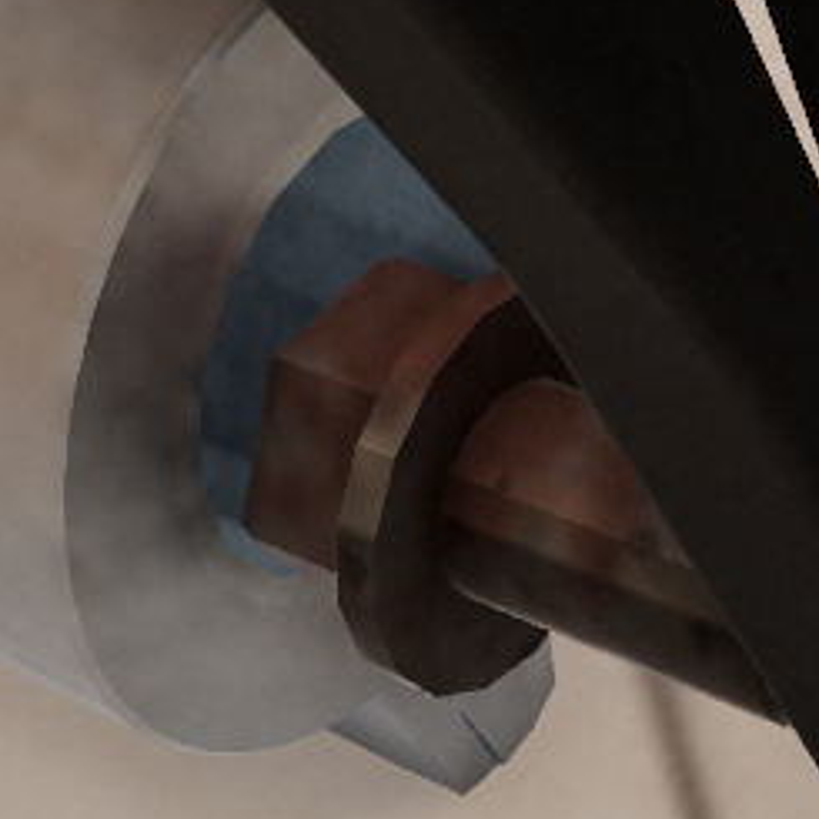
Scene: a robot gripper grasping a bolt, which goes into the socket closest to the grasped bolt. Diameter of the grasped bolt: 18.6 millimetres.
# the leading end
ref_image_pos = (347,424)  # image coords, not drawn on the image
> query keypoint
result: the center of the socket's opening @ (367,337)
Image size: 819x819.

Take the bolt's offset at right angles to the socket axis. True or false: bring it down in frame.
False
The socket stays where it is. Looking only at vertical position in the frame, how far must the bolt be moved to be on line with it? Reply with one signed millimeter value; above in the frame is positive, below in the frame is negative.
+3.9 mm
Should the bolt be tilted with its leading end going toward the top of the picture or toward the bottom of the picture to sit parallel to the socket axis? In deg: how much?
1.5° up
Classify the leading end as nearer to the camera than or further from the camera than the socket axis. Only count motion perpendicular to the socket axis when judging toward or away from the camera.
Nearer
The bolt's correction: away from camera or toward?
Away from the camera.
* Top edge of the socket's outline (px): (467,100)
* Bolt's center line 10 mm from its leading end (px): (529,495)
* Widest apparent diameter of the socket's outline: 505 px
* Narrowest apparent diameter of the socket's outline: 277 px
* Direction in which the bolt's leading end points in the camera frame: [-0.78, -0.28, 0.56]
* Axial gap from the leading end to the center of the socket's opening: 1.3 mm
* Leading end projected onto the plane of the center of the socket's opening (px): (323,414)
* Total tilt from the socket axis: 1.5°
